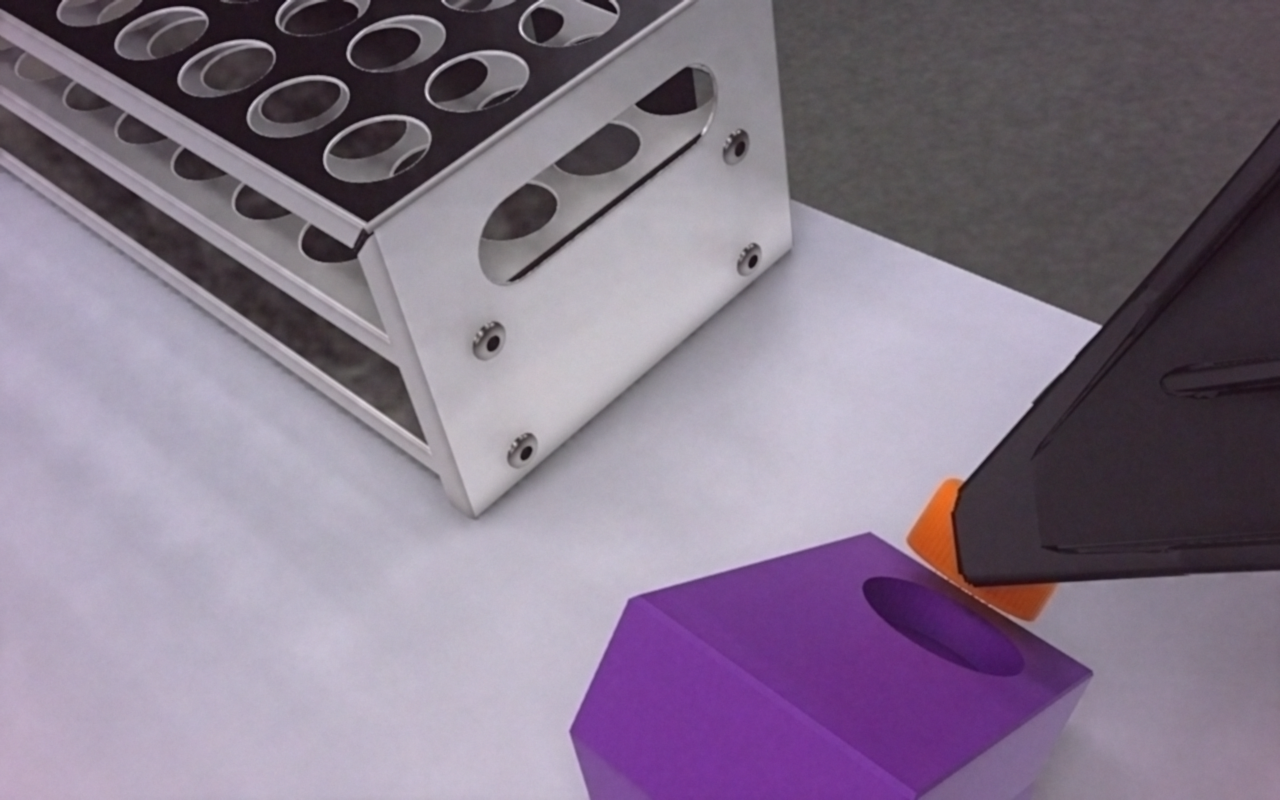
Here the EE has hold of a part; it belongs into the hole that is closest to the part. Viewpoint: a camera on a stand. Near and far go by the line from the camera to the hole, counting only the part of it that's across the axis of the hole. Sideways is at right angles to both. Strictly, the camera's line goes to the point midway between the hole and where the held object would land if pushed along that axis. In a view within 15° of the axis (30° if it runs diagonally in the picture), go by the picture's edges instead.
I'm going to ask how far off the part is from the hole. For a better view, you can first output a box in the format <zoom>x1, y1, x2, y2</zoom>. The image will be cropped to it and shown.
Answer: <zoom>730, 430, 1060, 760</zoom>
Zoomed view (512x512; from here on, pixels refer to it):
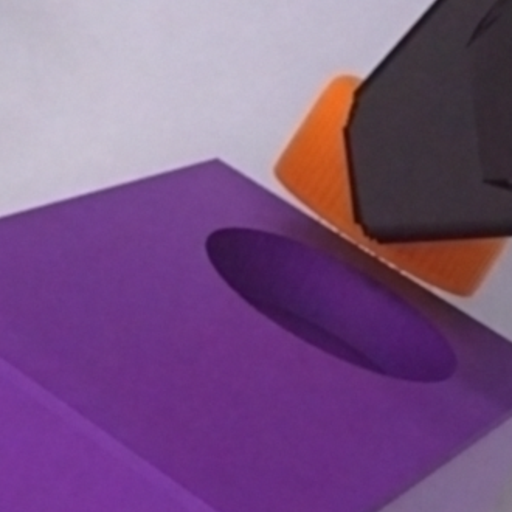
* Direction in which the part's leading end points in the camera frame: [-0.50, 0.85, 0.16]

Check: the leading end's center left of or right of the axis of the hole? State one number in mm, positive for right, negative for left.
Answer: 0.4
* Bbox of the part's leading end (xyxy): [271, 167, 473, 299]

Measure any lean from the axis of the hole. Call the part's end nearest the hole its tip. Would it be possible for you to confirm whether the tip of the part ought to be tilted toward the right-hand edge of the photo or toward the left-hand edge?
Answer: It ought to be tilted toward the right-hand edge.

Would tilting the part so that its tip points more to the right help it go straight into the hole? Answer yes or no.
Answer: yes
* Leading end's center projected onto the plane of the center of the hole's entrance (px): (351, 270)

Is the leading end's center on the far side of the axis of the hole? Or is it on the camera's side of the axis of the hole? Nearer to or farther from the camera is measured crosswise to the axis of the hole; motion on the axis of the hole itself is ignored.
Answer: Far side

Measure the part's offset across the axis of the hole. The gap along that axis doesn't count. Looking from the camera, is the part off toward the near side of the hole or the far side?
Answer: Far side
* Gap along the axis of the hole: 4.1 mm
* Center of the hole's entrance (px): (330, 301)
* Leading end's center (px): (371, 232)

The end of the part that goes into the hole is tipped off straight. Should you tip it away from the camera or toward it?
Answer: away

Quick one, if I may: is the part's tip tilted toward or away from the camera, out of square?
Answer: Toward
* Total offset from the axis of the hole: 10.7 mm
